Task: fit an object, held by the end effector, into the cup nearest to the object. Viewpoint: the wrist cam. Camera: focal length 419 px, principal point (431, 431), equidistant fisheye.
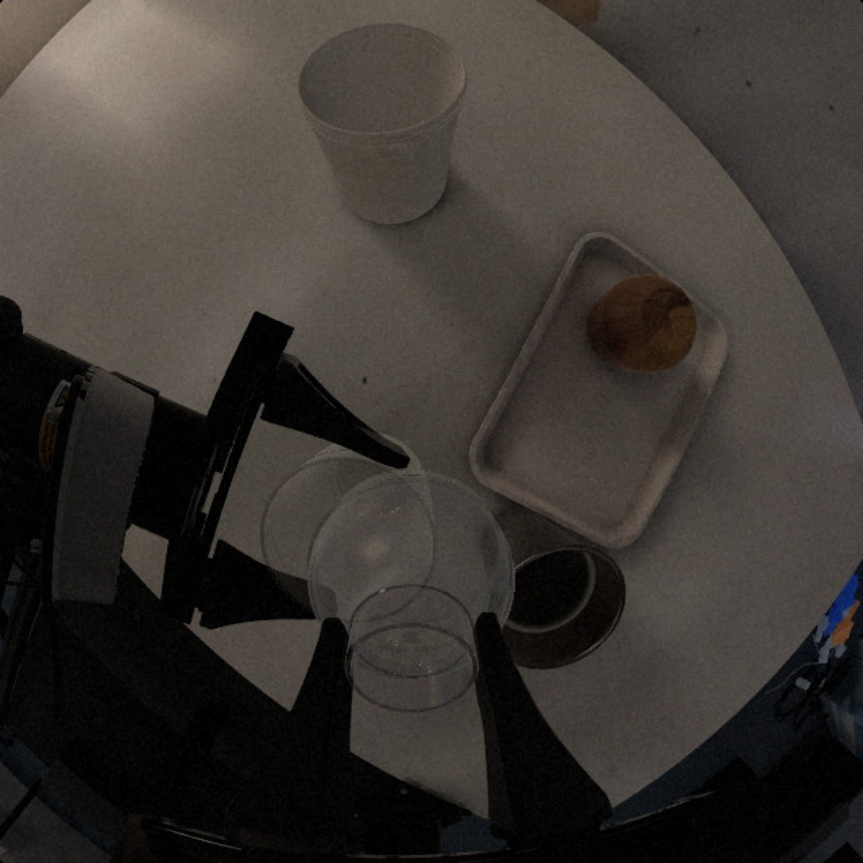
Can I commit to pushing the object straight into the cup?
No. Swing the object's back end 5.5° to the near side, pivoting on its leading end. Move the object 30.1 mm left and 7.3 mm to the far side. Then guide it straight in.
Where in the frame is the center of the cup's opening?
(345, 546)
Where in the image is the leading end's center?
(411, 552)
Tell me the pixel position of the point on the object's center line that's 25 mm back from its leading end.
(411, 582)
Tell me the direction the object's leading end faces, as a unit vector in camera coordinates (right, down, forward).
[-0.04, -0.21, 0.98]
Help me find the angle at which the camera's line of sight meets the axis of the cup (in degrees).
24.4°
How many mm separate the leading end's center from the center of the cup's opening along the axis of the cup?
6.7 mm
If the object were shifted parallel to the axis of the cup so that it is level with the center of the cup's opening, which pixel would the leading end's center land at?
(411, 547)
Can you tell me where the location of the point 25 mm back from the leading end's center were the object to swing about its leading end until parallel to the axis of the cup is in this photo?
(411, 577)
